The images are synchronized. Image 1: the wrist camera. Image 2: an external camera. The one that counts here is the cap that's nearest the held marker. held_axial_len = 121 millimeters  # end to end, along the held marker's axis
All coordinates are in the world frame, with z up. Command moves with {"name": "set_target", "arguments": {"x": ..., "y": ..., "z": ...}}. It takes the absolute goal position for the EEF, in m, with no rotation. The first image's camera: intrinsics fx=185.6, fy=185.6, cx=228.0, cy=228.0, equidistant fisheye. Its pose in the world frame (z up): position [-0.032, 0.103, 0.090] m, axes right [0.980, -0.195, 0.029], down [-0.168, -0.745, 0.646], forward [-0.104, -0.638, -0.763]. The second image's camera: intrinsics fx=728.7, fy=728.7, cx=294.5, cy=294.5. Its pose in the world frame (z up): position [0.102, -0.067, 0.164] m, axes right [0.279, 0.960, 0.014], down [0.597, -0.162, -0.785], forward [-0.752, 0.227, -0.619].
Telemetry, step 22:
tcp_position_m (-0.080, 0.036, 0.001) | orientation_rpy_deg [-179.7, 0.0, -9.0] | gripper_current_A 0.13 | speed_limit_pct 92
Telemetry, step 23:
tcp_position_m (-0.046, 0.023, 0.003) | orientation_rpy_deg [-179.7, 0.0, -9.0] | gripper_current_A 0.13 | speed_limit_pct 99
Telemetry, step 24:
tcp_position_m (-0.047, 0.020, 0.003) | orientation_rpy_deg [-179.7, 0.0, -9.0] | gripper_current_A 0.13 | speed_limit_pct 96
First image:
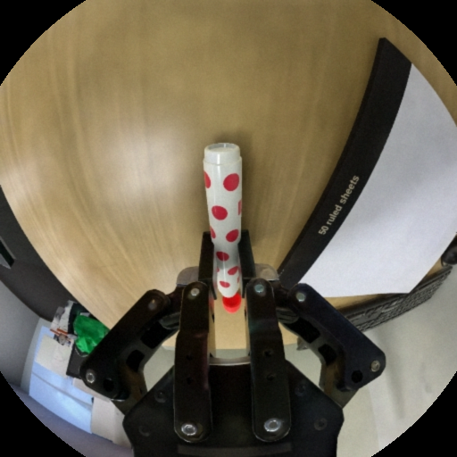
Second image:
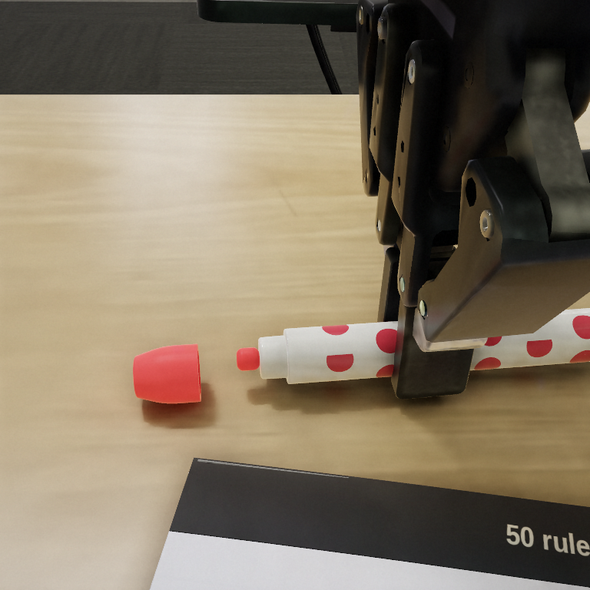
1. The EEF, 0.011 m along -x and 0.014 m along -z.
{"name": "set_target", "arguments": {"x": -0.058, "y": 0.020, "z": -0.011}}
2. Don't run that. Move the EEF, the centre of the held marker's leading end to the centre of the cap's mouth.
{"name": "set_target", "arguments": {"x": -0.047, "y": 0.008, "z": 0.001}}
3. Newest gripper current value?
0.13 A
